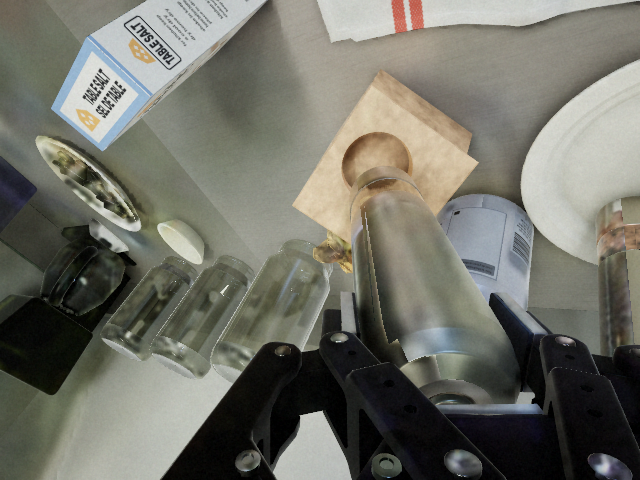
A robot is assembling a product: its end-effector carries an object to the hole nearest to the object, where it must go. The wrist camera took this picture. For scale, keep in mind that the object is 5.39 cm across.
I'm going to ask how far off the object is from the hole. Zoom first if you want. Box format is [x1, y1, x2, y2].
[180, 30, 500, 350]
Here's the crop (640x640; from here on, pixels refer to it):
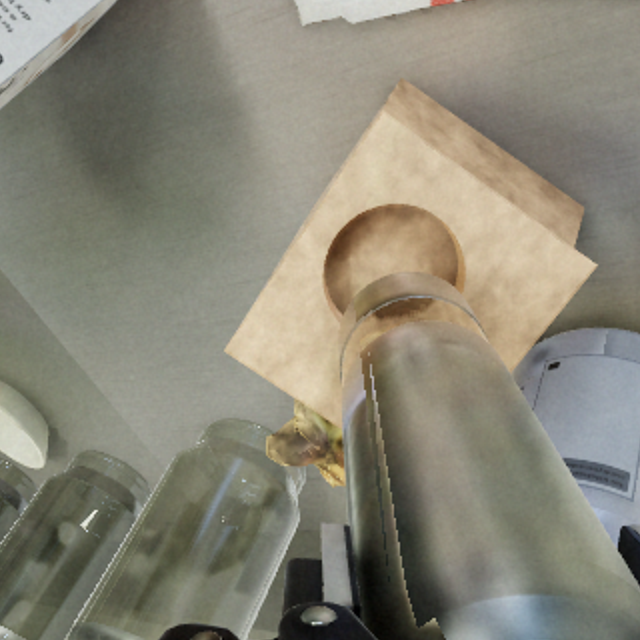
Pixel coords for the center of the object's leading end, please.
(406, 337)
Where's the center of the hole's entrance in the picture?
(393, 277)
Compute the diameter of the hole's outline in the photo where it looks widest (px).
145 px
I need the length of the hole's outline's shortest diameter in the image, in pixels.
140 px
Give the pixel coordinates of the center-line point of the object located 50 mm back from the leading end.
(420, 383)
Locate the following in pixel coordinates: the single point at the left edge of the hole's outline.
(322, 276)
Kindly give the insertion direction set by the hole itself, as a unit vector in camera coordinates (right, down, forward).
[0.08, -0.32, 0.95]
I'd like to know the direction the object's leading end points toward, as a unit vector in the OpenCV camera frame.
[0.05, -0.41, 0.91]
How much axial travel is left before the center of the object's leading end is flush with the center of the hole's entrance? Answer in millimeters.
Unclear when looking along the axis: about 0 to 30 mm. A look from the side would settle it.
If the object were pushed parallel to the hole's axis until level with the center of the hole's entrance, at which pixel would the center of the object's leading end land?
(404, 331)
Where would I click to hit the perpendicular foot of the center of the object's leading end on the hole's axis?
(395, 280)
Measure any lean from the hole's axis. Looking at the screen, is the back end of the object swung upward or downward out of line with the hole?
downward
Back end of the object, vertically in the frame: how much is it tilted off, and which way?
6°, down
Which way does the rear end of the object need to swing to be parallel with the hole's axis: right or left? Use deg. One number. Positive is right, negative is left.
-2
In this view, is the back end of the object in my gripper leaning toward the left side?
No
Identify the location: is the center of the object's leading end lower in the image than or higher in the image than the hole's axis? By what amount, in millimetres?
lower, 22 mm
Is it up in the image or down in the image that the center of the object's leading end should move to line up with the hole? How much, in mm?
up, 22 mm
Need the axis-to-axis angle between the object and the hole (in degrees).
6°
